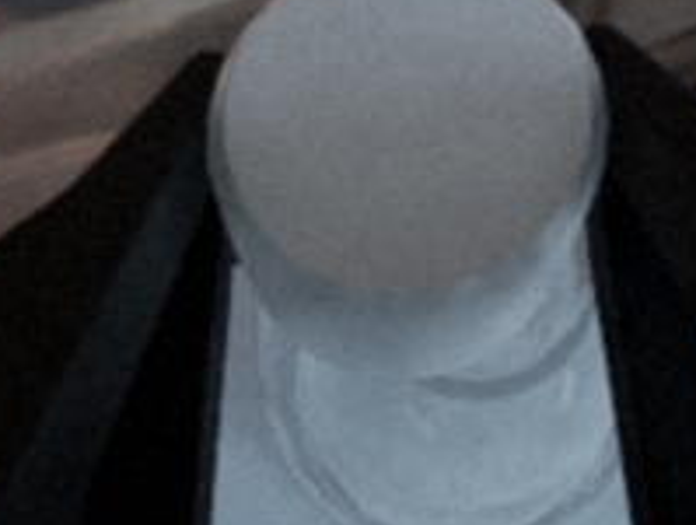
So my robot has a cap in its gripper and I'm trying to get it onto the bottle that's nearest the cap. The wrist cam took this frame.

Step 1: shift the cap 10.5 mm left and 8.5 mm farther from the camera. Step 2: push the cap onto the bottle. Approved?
No. That move goes the wrong way. Shift the cap 10.5 mm right and 8.5 mm farther from the camera. Then slide it straight on.
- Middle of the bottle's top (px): (490,230)
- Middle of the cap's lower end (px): (404,214)
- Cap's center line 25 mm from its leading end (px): (407,129)
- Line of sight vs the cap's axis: 18 degrees
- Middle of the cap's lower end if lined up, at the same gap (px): (505,152)
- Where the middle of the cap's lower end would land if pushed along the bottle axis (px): (407,283)
